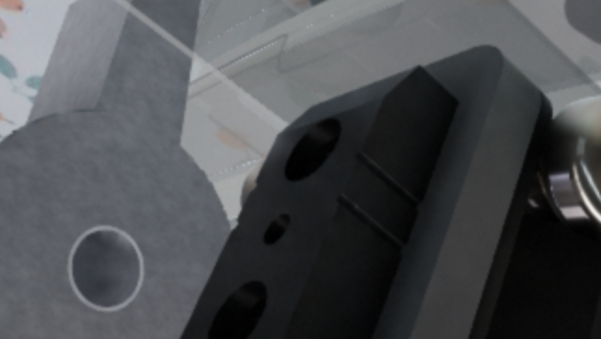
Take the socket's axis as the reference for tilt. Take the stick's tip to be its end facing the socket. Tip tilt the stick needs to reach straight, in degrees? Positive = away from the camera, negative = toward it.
-5.3°
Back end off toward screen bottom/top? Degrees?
Toward screen bottom, 4.3°
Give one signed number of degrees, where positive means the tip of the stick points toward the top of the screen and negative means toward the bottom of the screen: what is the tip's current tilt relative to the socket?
4.3
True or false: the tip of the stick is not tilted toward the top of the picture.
False
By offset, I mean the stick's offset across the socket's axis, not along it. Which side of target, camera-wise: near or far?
Near.
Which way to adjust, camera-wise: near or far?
Far.
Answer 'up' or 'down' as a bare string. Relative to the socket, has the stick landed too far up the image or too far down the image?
up
